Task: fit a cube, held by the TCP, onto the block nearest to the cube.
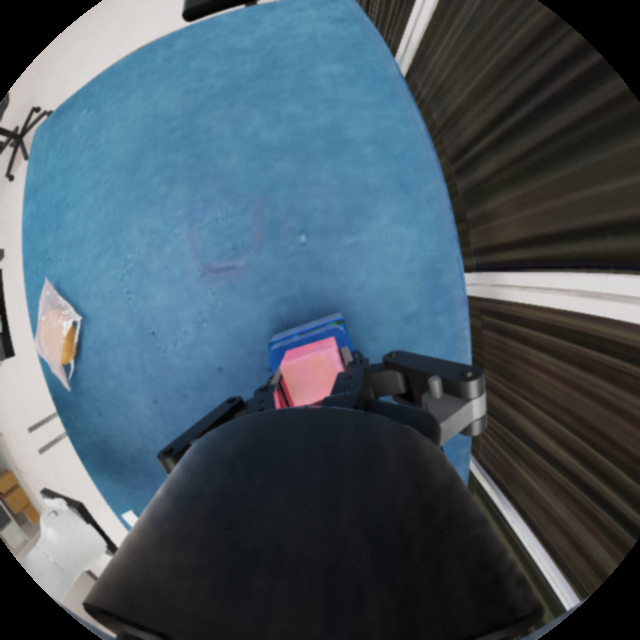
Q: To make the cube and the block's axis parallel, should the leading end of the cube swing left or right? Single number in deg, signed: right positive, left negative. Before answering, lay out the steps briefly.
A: Leading end at (317, 366)
30 mm back along its center line: (317, 381)
If it were straight, that would be at (316, 381)
The difference has a component of 0.6 px right
At about 1.65 px/mm, that's 0.6 / 1.65 = 0.4 mm
Its tail end leans asin(0.4 / 30) = 1° that way, so its leading end points left
Answer: 1
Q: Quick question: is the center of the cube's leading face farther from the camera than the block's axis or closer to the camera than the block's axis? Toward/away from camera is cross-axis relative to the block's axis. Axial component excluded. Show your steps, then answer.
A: Leading end at (317, 366), block at (317, 376)
Gap along the axis ≈ 2.5 mm
Pushed straight on, it lands at (317, 365)
Its miss has a component of 11.3 px closer to the camera
Scale that way ≈ 1.29 px/mm
Offset = 11.3 / 1.29 = 8.8 mm
Answer: Closer
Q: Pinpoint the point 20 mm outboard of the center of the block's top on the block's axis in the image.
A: (316, 387)
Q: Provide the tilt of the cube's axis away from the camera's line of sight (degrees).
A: 19 degrees
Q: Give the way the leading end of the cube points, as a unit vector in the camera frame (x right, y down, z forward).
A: [0.00, -0.15, 0.99]
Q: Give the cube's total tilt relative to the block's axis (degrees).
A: 1 degree
